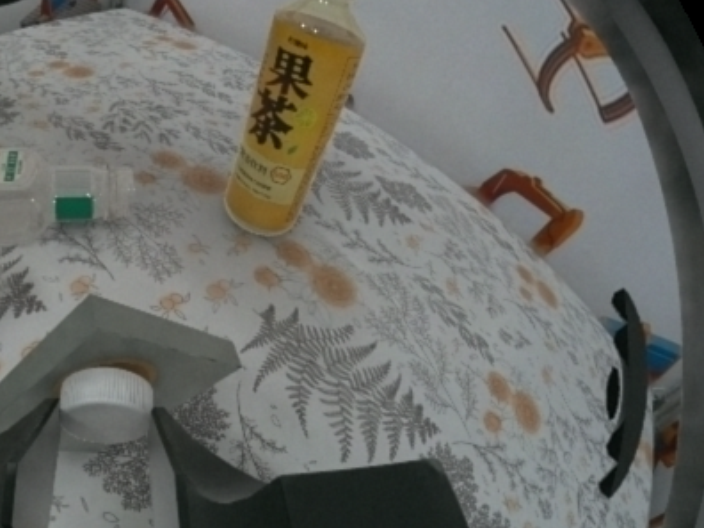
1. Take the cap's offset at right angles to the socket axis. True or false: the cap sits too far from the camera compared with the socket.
False
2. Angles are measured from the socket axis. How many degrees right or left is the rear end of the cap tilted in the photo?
13° left.
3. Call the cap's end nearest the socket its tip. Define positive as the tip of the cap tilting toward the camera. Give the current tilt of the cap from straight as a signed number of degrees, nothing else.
-8
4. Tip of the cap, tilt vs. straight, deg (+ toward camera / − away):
-8°
